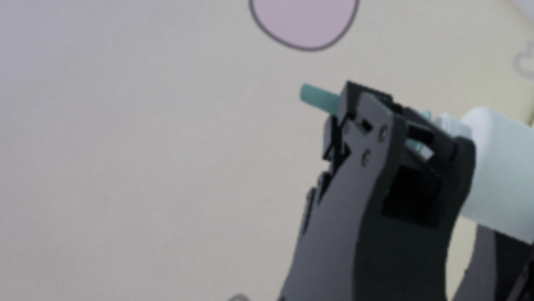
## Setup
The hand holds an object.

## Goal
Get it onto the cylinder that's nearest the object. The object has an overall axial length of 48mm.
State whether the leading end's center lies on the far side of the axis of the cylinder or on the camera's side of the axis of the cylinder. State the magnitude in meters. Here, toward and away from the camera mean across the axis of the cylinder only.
Unclear from this view: probably between 0.0060 m to the camera's side and 0.0060 m to the far side. I'd look again from closer, or from another side.
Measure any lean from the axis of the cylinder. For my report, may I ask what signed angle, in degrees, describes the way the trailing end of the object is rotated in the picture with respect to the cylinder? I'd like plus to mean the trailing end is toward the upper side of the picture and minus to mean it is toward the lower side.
-2°
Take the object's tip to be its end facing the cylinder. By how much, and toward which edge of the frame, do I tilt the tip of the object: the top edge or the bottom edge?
2° toward the bottom edge
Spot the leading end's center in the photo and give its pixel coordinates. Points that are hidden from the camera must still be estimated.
(418, 137)
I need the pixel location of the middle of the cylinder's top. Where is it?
(429, 142)
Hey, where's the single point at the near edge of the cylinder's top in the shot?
(437, 145)
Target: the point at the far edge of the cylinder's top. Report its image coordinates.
(422, 138)
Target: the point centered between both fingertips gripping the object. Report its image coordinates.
(358, 105)
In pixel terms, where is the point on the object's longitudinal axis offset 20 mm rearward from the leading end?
(370, 118)
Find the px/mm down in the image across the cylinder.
2.6
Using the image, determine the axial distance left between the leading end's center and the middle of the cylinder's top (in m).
0.0047
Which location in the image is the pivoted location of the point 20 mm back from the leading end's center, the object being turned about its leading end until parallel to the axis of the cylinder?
(371, 116)
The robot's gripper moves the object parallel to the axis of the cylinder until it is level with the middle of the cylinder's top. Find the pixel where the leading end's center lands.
(429, 141)
